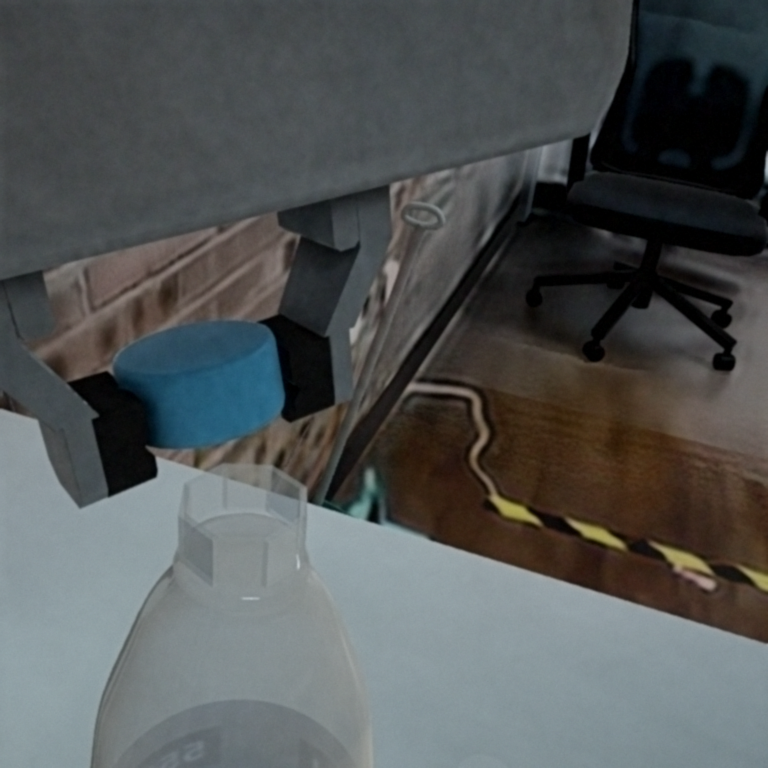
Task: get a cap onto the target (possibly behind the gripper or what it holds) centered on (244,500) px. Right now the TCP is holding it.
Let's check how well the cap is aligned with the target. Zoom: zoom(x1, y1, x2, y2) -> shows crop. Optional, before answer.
zoom(0, 260, 330, 590)
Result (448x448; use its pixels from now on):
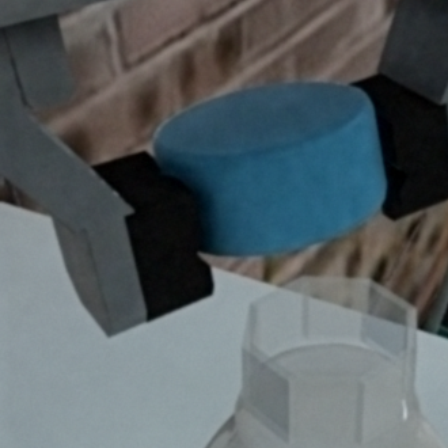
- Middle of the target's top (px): (331, 326)
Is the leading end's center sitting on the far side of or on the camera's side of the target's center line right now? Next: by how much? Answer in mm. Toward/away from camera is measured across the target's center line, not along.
13.8 mm to the far side
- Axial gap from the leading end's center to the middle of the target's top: 10.4 mm
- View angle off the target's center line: 51.9°
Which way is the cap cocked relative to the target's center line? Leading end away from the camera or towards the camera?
Towards
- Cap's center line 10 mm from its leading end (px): (269, 147)
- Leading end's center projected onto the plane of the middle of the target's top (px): (282, 269)
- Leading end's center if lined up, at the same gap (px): (333, 266)
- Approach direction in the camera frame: [-0.11, 0.86, 0.49]
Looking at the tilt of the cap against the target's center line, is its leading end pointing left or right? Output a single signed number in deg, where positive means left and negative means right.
-11.5
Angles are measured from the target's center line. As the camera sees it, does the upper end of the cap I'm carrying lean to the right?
No
